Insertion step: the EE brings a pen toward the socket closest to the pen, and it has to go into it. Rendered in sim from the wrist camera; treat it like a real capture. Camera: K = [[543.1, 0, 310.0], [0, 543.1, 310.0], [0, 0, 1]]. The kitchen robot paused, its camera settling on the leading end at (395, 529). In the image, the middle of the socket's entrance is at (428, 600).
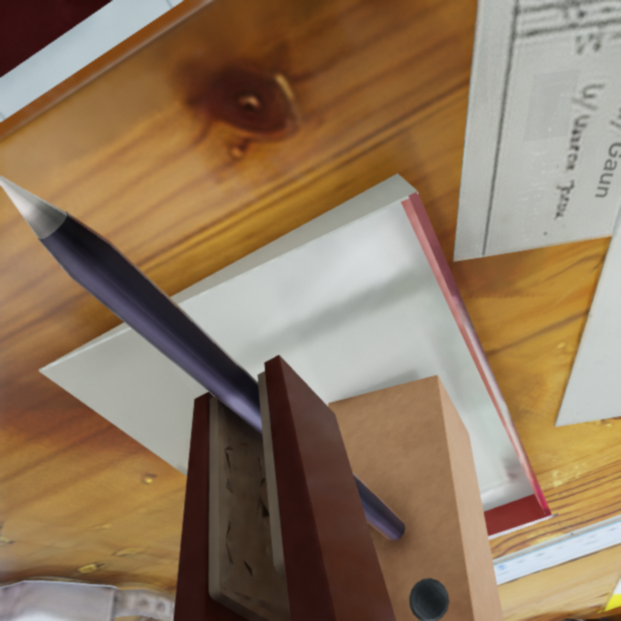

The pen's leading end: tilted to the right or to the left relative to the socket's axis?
Right

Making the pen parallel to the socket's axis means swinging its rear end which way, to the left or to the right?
Right

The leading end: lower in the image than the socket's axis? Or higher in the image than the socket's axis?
Higher

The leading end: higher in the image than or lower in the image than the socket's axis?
Higher

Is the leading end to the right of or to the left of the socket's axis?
Left

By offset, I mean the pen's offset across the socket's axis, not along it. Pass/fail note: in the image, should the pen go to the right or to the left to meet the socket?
To the right

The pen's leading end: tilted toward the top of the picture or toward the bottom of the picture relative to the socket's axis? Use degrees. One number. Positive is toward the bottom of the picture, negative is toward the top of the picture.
-2.4

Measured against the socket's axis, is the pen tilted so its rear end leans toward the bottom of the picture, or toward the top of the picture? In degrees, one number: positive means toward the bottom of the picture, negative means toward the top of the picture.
2.4
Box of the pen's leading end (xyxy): [385, 518, 406, 541]
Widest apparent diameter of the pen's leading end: 24 px
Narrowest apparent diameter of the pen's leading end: 21 px
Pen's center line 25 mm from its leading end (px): (356, 495)
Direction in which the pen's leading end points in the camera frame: [0.50, 0.61, 0.62]
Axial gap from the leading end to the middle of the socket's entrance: 0.6 mm
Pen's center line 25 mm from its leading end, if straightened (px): (361, 489)
